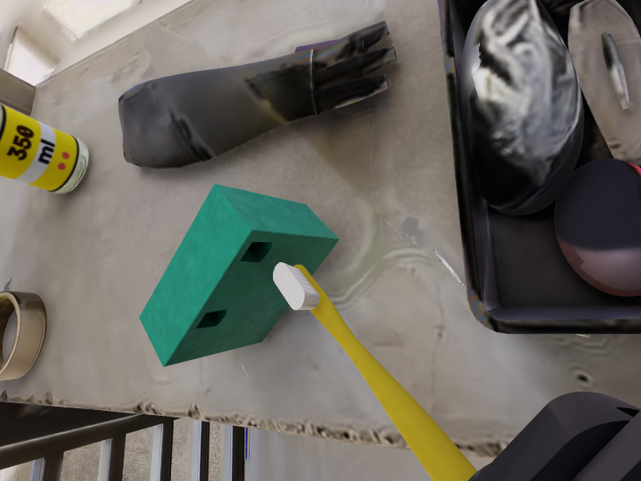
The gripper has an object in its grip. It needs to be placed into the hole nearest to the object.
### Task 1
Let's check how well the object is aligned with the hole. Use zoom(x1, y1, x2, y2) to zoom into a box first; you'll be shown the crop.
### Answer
zoom(200, 210, 340, 350)
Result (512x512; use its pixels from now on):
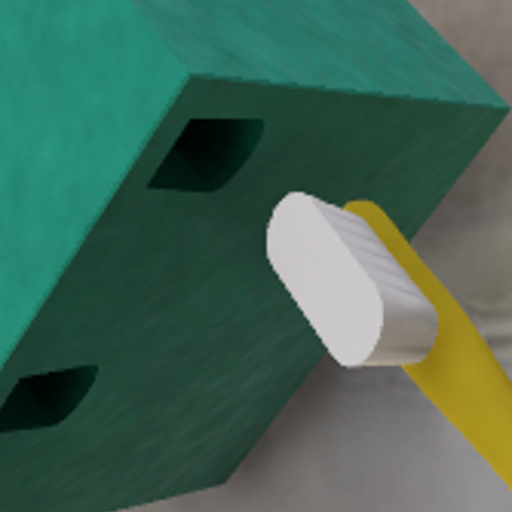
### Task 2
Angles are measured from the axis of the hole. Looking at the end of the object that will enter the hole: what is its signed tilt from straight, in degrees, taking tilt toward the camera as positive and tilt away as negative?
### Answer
-19°
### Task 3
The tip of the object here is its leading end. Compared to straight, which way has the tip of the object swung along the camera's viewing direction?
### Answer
Away from the camera
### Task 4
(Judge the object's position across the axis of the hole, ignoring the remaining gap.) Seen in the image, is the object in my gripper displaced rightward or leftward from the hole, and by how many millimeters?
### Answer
Rightward, 6 mm
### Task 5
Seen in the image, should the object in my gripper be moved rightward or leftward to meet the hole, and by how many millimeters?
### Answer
Leftward, 6 mm
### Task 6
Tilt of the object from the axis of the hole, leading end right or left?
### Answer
Right
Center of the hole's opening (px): (210, 155)
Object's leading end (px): (313, 215)
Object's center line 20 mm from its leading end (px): (379, 303)
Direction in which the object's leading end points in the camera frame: [-0.48, -0.50, 0.72]
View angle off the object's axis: 44 degrees
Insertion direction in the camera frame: [-0.60, -0.65, 0.46]
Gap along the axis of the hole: 17 mm
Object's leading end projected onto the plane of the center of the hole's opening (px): (245, 131)
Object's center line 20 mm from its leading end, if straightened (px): (400, 321)
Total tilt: 19 degrees
